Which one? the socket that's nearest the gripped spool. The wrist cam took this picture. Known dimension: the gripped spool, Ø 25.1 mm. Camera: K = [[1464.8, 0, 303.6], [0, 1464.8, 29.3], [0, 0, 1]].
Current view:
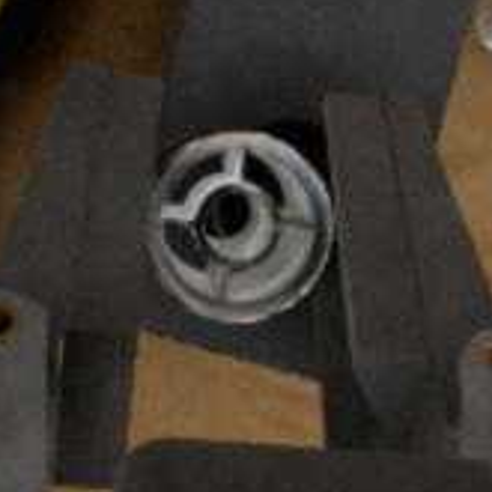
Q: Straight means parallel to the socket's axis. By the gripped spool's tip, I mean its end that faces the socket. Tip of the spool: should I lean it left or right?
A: Right.
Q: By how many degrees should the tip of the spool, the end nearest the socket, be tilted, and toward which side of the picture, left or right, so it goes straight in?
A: 10.1° to the right
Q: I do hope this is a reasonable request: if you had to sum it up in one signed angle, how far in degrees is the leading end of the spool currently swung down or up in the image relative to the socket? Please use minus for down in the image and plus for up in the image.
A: -2.3°
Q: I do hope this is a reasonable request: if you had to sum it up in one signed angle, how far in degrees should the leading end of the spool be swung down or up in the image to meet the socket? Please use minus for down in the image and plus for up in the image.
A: +2.3°
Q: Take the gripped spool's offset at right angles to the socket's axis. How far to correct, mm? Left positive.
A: -9.9 mm
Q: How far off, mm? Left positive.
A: 9.9 mm
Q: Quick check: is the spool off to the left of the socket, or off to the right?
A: It's off to the left.
